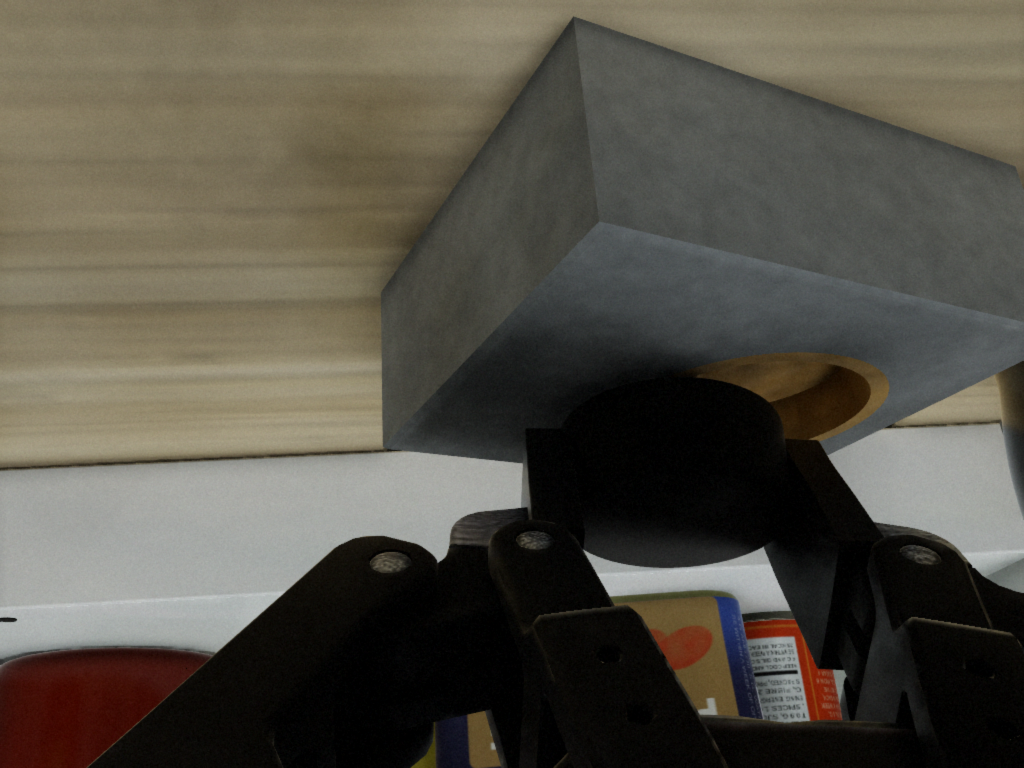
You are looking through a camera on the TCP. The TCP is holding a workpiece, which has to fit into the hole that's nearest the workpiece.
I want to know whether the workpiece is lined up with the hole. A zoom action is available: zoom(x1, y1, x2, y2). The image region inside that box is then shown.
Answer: zoom(400, 158, 1010, 768)
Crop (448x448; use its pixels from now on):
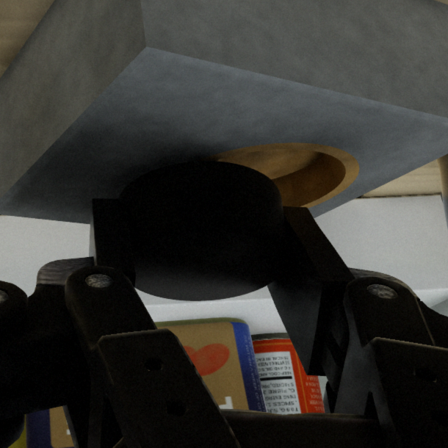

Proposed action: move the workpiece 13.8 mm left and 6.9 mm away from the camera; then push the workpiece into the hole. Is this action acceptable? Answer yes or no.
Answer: No. That move goes the wrong way. Tilt the workpiece's back end 3° right and 10° away from the camera, pivoting on its leading end. Shift the workpiece 13.8 mm right and 6.9 mm away from the camera. Then slide it straight in.

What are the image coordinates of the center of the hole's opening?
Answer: [253, 188]

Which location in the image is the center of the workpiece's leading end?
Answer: [197, 205]

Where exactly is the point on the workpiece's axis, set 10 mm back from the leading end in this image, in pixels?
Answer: [200, 243]

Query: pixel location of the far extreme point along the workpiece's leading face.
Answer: [205, 243]

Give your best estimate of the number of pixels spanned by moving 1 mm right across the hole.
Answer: 4.1

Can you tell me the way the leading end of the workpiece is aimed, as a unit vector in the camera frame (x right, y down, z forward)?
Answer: [0.02, -0.83, 0.56]

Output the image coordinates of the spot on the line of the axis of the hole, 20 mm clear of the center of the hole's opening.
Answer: [267, 266]

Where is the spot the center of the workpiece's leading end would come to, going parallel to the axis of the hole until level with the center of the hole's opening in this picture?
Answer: [194, 186]
